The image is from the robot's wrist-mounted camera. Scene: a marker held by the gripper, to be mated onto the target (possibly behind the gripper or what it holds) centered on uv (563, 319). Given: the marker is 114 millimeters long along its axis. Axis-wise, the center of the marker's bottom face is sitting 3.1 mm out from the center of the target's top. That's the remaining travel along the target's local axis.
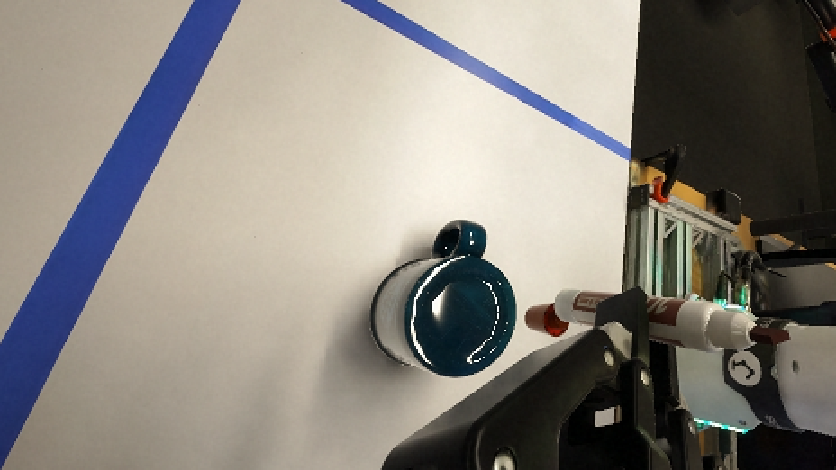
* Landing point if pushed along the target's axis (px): [564, 304]
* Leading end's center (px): [567, 304]
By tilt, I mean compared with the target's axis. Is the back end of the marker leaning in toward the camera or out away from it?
toward
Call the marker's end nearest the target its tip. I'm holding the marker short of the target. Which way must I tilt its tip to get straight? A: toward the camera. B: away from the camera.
A
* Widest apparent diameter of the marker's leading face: 34 px
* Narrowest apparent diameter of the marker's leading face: 27 px
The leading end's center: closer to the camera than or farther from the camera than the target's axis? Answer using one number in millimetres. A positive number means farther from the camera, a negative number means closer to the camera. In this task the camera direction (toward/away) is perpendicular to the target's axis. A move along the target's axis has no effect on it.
0.2
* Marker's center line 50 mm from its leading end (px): [631, 314]
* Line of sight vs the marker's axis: 35 degrees
